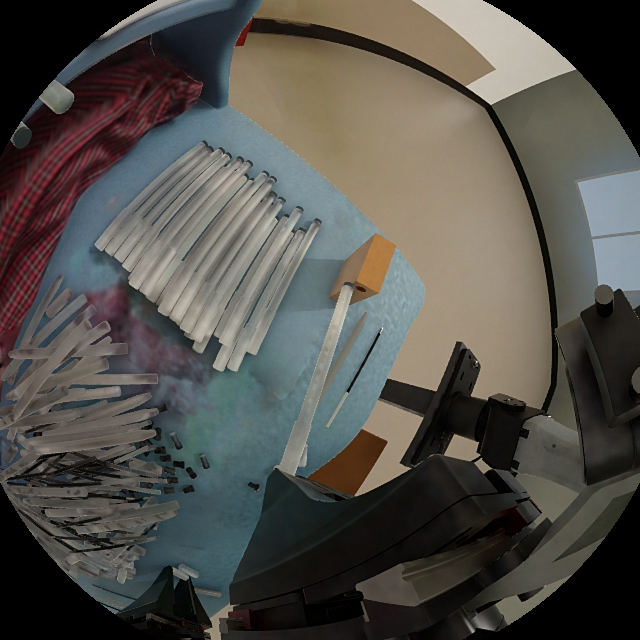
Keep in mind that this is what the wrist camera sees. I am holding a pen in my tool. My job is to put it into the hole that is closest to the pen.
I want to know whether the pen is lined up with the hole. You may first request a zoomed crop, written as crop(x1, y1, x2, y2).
crop(280, 240, 380, 340)
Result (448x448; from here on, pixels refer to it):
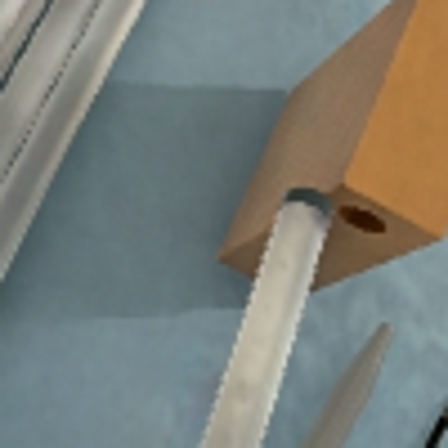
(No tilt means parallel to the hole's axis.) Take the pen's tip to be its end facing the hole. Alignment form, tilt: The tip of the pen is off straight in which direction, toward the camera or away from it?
The tip is off straight by 13.2° away from the camera.
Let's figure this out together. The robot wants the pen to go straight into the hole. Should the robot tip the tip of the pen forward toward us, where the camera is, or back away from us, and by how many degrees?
Forward toward us, 13.2 degrees.
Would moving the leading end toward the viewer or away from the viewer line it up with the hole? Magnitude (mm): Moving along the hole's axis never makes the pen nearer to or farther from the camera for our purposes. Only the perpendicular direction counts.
6 mm away
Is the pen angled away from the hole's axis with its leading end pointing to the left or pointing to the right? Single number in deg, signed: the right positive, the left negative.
-4.9
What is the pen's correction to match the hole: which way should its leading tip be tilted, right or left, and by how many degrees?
Right, 4.9 degrees
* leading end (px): (309, 199)
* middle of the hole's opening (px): (362, 220)
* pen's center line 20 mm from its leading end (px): (278, 298)
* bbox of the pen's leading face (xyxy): [284, 183, 334, 214]
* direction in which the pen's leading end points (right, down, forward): [0.30, -0.85, 0.42]
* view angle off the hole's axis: 68.3°
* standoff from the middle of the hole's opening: 3 mm
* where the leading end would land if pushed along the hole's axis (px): (315, 185)
